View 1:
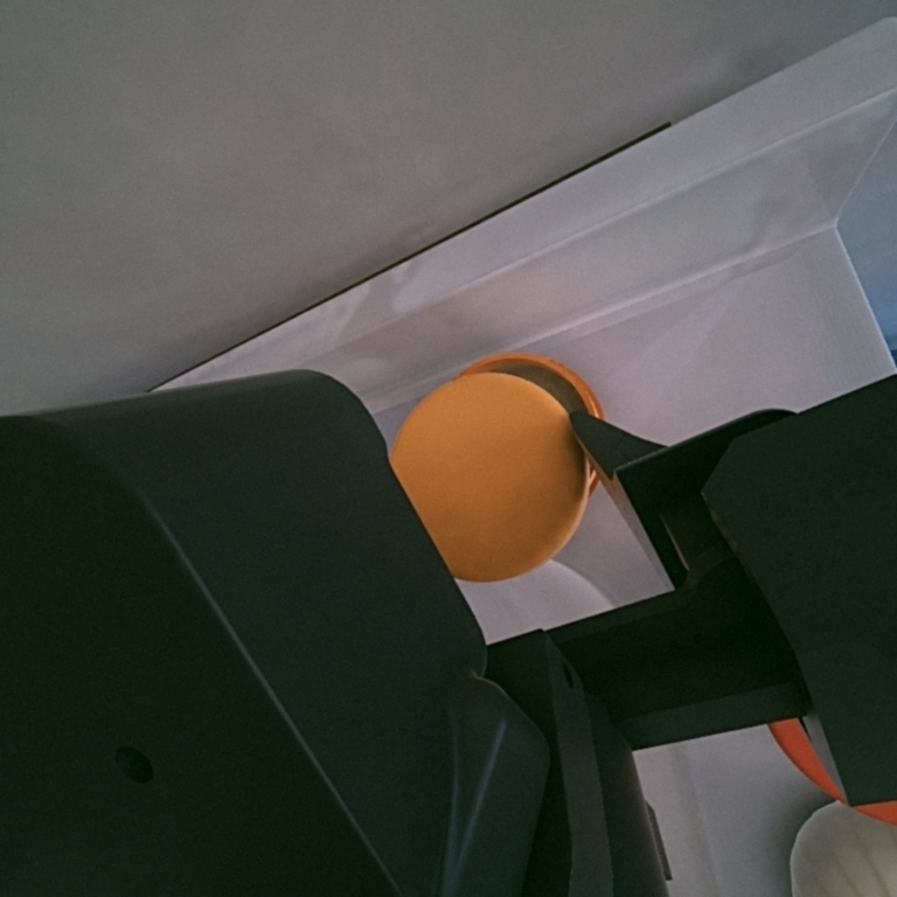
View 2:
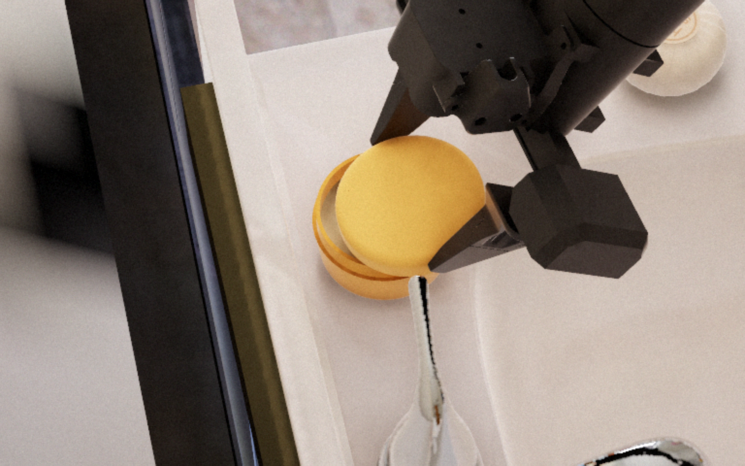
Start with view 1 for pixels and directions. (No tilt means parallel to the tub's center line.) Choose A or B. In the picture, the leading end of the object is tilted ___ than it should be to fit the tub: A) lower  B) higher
A

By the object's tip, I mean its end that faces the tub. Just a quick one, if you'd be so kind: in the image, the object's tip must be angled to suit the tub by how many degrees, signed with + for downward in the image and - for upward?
-6°

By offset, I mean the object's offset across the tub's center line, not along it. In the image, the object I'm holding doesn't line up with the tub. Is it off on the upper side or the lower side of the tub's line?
lower

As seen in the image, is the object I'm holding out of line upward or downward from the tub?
downward

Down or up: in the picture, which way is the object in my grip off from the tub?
down

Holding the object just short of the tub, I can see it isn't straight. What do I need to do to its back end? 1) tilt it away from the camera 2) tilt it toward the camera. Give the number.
2

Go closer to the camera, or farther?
Closer.

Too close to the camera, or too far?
Too far.

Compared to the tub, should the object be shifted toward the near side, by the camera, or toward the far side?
Toward the near side, 3 mm.
